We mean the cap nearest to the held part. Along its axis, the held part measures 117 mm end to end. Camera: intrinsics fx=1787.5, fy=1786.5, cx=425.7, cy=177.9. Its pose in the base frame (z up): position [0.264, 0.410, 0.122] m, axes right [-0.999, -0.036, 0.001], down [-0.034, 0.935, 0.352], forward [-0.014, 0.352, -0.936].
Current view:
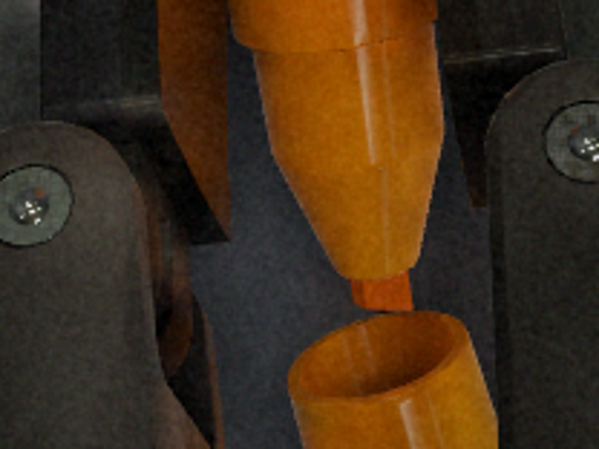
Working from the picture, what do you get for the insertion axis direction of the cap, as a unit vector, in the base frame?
[-0.28, 0.96, -0.03]
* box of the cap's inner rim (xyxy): [299, 315, 455, 398]

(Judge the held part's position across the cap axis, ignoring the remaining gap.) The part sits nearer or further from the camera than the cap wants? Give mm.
Nearer, 1.8 mm.
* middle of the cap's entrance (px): (376, 355)
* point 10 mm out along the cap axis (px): (345, 251)

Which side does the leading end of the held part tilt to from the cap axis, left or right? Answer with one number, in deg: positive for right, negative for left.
-7

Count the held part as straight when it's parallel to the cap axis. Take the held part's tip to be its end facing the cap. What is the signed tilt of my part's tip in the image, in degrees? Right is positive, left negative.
-7°
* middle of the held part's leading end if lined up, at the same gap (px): (364, 313)

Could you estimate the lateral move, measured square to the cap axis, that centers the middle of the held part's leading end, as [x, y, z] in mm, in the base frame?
[2.2, 0.6, -1.5]

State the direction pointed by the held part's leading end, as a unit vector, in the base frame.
[-0.16, 0.99, -0.02]
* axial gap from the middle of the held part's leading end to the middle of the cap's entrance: 4.1 mm
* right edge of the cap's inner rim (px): (454, 332)
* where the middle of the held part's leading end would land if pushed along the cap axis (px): (402, 357)
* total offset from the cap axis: 2.7 mm
